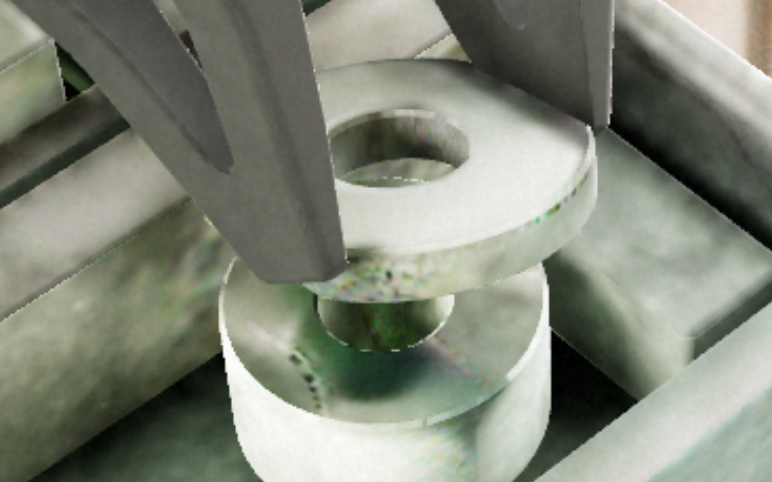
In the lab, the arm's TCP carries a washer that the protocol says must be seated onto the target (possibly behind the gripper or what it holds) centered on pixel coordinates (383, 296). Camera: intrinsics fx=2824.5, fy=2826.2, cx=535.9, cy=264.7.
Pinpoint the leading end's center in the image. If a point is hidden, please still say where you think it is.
(400, 199)
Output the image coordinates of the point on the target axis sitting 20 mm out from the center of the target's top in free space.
(373, 184)
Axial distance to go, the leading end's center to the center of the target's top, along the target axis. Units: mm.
16.4 mm
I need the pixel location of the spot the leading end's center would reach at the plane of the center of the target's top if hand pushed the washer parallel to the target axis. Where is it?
(407, 291)
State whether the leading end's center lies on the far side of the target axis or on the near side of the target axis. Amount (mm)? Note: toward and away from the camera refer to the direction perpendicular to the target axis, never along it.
0.6 mm to the far side
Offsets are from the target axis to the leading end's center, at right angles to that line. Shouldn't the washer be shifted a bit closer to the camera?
Yes
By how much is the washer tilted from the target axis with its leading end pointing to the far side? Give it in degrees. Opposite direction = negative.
-17
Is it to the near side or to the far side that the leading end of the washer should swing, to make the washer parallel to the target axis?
Far side
